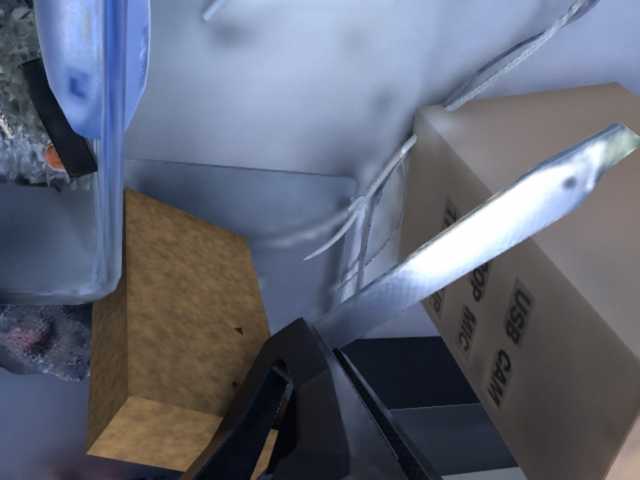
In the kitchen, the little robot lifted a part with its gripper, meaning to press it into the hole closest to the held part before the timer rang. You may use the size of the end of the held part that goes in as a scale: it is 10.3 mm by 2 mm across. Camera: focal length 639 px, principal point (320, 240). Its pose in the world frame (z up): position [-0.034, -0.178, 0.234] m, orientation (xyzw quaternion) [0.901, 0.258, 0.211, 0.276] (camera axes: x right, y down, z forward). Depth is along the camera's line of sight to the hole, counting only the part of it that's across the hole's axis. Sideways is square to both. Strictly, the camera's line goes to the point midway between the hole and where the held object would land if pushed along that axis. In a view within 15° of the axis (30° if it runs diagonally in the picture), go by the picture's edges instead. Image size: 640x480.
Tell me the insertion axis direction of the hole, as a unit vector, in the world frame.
[0.00, -1.00, 0.00]
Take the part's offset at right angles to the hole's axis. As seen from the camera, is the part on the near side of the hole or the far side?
far
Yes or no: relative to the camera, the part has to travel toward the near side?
Yes
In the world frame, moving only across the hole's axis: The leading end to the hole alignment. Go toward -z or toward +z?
+z
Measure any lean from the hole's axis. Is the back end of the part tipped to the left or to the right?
right
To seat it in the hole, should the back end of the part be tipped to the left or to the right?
left
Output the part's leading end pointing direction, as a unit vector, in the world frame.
[-0.25, -0.96, -0.10]
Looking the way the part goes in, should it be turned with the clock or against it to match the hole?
Against it
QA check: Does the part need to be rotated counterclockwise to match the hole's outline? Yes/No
Yes
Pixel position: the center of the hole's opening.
(251, 392)
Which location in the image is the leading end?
(253, 382)
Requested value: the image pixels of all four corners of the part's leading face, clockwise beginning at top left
(242, 370), (265, 389), (264, 394), (242, 376)
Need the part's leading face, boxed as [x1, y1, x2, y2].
[242, 370, 265, 394]
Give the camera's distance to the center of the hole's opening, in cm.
18.6 cm
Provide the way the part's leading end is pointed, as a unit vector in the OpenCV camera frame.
[-0.78, 0.54, 0.32]
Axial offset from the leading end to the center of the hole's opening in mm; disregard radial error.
1.1 mm
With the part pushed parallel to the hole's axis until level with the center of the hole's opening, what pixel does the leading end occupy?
(251, 385)
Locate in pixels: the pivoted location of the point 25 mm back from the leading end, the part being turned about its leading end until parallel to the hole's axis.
(304, 324)
